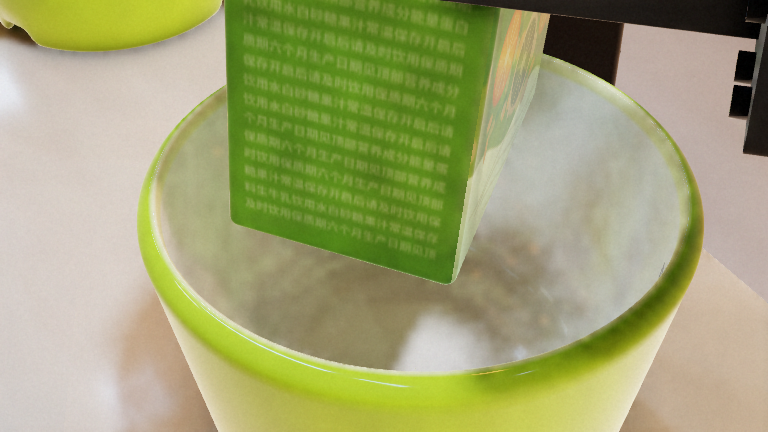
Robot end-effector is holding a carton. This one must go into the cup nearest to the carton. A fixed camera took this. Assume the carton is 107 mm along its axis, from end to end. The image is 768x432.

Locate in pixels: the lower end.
[395, 154]

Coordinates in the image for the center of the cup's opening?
[418, 172]

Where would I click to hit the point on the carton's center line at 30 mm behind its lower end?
[409, 20]

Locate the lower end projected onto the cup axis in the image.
[418, 156]

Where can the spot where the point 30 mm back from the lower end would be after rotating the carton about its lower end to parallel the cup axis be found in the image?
[394, 19]

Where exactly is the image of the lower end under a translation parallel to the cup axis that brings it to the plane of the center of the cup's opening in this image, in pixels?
[395, 171]

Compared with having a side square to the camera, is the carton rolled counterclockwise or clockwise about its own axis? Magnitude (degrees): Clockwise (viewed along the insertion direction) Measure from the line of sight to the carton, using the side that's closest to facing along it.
clockwise, 15 deg

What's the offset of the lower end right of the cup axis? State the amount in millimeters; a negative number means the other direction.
-5

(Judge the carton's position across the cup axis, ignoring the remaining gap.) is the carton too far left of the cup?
yes

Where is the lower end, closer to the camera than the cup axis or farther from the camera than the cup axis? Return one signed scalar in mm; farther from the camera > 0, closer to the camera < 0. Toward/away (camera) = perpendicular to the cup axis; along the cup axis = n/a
0

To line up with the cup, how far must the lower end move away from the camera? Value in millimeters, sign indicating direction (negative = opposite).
0

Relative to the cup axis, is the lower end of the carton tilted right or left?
left

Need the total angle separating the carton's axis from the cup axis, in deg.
5 deg
